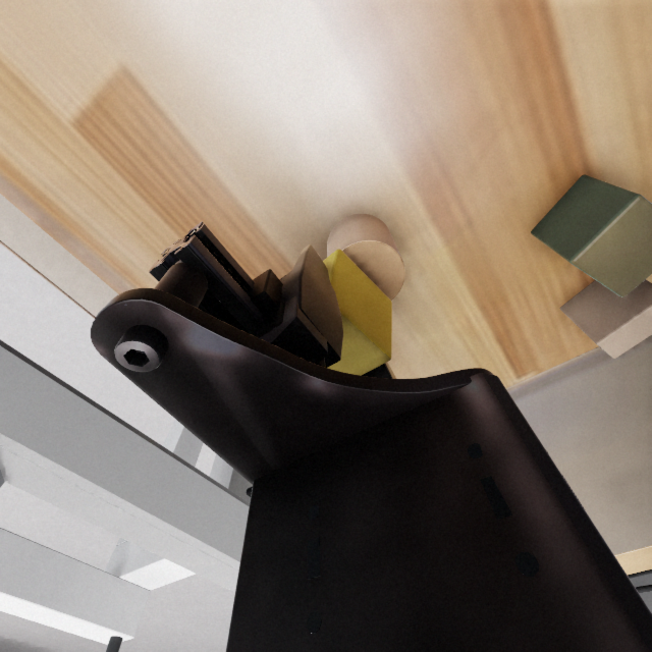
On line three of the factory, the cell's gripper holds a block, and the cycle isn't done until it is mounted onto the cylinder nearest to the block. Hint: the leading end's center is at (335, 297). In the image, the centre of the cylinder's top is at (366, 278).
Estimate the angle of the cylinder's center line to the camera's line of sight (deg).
28°
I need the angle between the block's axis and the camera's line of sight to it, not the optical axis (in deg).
36°
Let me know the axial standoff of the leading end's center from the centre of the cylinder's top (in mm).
5.8 mm
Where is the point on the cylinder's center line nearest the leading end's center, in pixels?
(368, 285)
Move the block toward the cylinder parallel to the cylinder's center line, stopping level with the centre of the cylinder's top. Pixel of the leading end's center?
(335, 289)
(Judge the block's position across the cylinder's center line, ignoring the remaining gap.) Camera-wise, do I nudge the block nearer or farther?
nearer
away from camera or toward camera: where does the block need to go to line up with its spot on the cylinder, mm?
toward camera, 2.8 mm
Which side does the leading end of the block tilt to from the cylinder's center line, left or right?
right
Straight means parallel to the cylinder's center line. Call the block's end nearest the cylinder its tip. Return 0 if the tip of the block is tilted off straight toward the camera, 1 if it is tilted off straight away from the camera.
0
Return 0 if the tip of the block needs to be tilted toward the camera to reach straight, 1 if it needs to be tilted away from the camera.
1
